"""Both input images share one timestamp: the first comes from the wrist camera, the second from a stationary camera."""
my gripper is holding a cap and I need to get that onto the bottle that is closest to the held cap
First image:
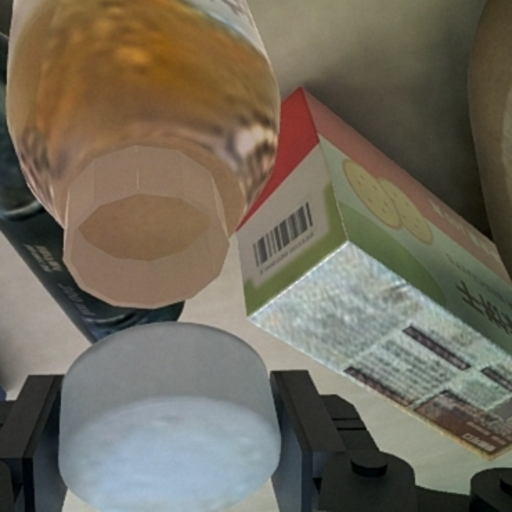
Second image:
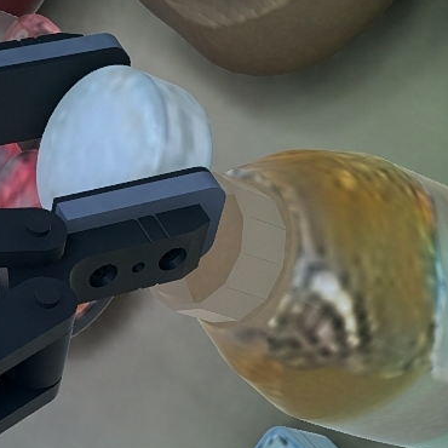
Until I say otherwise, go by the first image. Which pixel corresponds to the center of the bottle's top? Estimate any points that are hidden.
[146, 253]
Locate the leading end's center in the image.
[165, 389]
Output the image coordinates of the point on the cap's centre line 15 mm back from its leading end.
[170, 458]
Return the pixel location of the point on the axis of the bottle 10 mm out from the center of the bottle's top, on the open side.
[148, 288]
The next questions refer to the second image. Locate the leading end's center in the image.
[148, 170]
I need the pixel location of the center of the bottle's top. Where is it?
[193, 240]
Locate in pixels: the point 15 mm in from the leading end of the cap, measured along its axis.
[100, 152]
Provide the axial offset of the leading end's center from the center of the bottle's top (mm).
24.3 mm
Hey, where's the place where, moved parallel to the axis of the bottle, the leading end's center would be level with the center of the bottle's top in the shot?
[221, 195]
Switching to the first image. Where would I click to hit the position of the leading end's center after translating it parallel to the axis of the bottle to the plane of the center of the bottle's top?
[159, 296]
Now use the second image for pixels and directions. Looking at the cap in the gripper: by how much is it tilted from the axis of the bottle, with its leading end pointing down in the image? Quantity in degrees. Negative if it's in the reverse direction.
1
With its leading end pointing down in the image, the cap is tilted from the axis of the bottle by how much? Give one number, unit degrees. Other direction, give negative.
1
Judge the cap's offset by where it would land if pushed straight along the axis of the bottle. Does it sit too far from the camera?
No.
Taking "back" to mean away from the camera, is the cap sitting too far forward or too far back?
too far forward
